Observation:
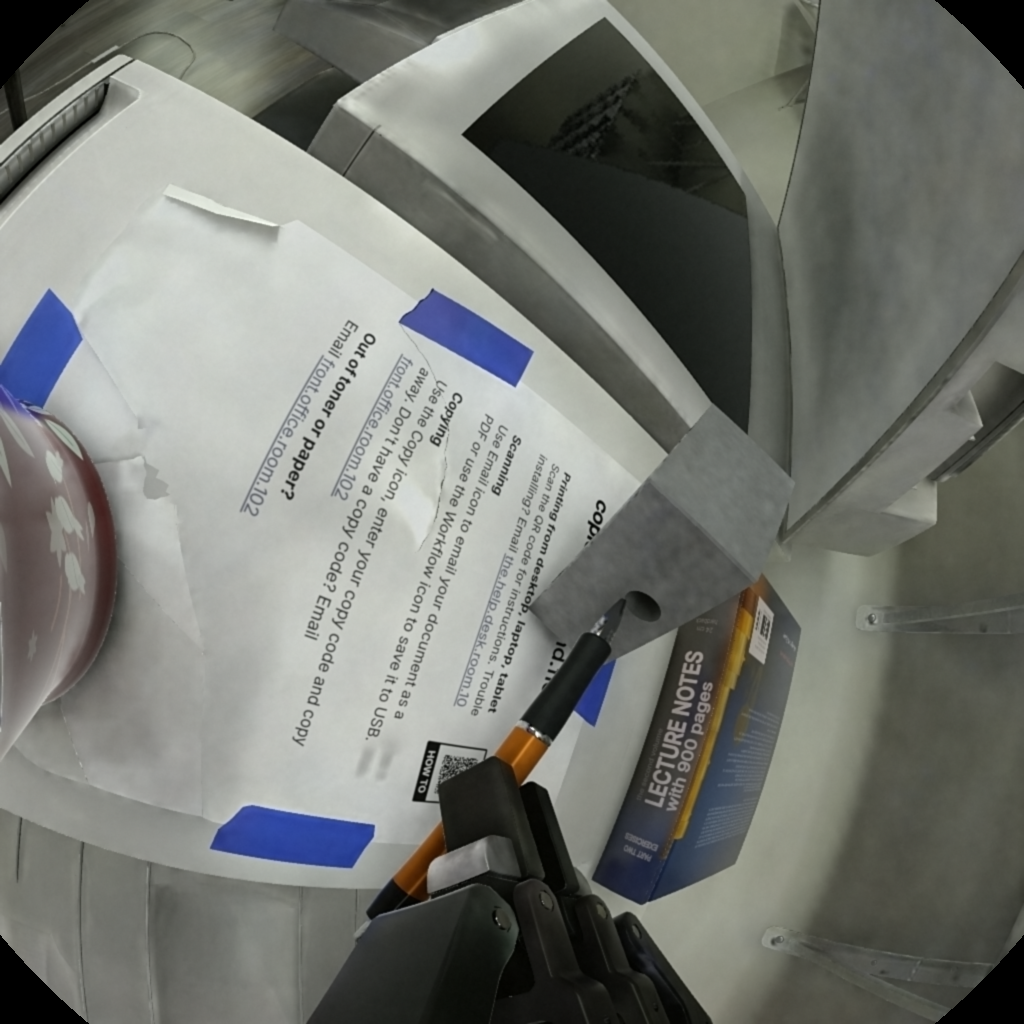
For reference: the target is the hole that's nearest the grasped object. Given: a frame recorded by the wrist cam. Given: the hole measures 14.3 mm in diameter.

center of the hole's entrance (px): [642, 606]
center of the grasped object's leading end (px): [623, 600]
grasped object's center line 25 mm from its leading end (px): [586, 658]
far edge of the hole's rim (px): [635, 616]
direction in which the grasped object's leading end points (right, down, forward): [0.58, -0.66, 0.48]
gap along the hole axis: 2 mm
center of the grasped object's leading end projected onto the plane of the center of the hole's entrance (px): [626, 596]
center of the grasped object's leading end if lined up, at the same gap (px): [639, 611]
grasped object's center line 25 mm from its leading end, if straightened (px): [583, 652]
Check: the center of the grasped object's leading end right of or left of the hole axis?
left
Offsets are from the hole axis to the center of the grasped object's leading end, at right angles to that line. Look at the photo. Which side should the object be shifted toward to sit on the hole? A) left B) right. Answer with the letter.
B
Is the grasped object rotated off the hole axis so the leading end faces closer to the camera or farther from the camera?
closer
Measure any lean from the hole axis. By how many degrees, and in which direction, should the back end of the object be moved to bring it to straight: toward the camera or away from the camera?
7.5°, toward the camera
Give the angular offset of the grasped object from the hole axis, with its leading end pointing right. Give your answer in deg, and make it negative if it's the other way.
-4.4
